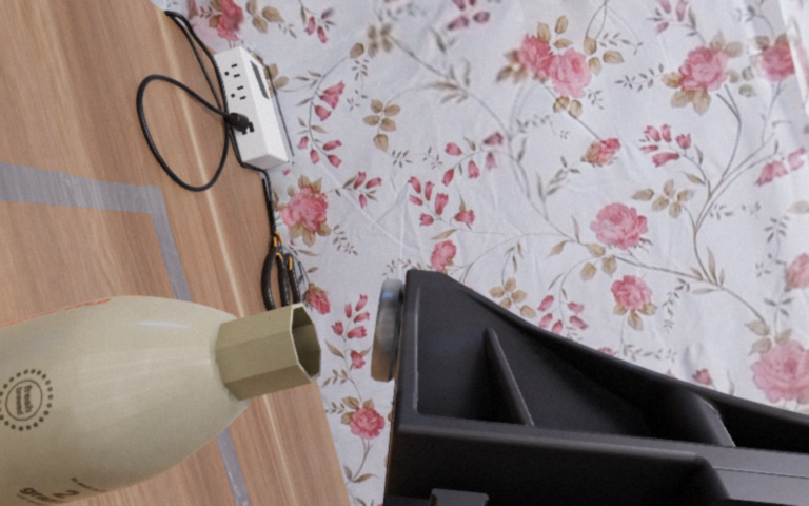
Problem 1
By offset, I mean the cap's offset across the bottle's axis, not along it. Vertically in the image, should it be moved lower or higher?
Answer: Higher
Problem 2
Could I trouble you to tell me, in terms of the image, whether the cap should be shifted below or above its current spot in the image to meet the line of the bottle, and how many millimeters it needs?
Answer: Above, 1.6 mm
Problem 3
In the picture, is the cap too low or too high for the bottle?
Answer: It's too low in the picture.
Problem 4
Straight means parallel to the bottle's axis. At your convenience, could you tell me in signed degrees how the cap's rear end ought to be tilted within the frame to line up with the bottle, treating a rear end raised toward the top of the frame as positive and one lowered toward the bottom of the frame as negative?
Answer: +22°
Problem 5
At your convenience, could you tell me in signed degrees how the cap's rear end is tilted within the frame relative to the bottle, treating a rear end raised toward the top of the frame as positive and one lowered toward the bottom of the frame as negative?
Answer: -22°
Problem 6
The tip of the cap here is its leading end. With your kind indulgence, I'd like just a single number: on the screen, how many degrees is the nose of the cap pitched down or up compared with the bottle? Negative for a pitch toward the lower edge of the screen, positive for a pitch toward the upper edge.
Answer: +22°
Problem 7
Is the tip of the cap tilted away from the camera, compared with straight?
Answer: No
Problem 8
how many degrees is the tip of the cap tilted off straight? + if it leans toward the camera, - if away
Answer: +8°
